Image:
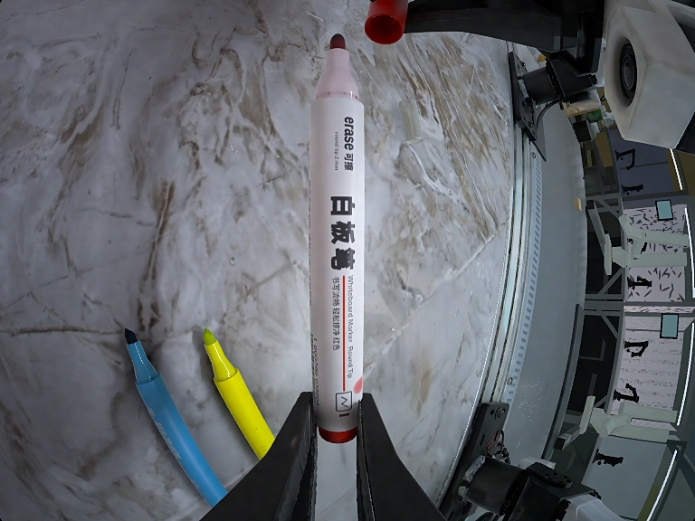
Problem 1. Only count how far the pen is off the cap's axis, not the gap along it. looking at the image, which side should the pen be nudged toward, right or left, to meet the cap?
right

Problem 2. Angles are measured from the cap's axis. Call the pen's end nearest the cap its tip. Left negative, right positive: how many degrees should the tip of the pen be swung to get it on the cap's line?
13°

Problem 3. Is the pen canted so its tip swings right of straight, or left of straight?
Left

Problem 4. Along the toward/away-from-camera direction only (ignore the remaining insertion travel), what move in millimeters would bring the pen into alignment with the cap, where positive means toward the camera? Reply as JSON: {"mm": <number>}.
{"mm": -8.2}

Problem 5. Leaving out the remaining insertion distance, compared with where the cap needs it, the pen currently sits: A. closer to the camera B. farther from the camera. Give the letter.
A

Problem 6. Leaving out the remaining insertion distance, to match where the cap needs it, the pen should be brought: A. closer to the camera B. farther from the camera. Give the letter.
B

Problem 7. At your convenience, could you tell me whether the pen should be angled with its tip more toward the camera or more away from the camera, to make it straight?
Away

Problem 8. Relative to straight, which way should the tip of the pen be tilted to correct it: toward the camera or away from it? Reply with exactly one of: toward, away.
away
